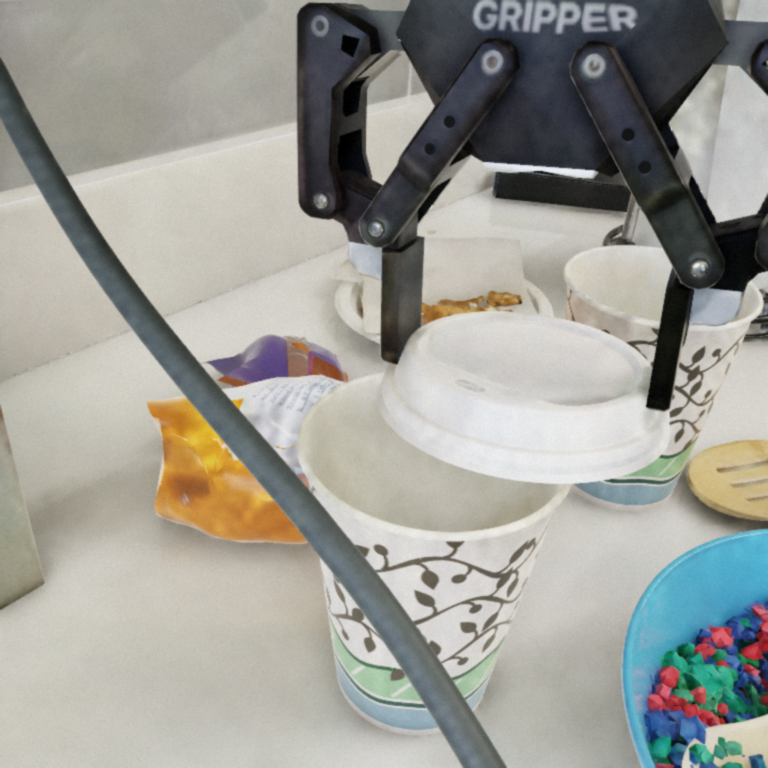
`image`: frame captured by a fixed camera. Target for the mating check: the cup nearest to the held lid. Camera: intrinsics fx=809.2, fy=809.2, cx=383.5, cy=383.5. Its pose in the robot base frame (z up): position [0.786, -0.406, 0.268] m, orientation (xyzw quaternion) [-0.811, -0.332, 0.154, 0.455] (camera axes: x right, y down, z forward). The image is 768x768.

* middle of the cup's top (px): (435, 440)
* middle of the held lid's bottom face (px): (520, 404)
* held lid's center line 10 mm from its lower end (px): (525, 375)
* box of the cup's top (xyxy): [296, 367, 575, 536]
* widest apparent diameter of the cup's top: 279 px
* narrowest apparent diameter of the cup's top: 166 px
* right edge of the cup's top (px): (576, 460)
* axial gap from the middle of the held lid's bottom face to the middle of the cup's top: 12.0 mm
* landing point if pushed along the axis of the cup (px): (515, 434)
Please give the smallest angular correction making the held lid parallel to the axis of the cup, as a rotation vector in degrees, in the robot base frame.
[5, 4, 0]
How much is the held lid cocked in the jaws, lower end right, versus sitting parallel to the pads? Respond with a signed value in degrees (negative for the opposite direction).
-2
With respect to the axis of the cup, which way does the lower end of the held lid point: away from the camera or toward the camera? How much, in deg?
6 deg toward
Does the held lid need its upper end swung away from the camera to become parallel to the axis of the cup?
no
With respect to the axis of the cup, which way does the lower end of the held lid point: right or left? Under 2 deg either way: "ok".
ok
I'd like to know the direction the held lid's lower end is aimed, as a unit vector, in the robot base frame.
[0.07, -0.08, -0.99]
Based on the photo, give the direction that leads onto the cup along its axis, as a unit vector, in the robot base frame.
[0.00, 0.00, -1.00]
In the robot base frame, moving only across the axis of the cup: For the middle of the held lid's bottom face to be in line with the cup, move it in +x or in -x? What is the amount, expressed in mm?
16.0 mm -x
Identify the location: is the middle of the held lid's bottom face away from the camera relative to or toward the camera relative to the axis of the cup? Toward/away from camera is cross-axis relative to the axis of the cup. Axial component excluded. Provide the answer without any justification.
away
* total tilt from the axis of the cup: 6 deg
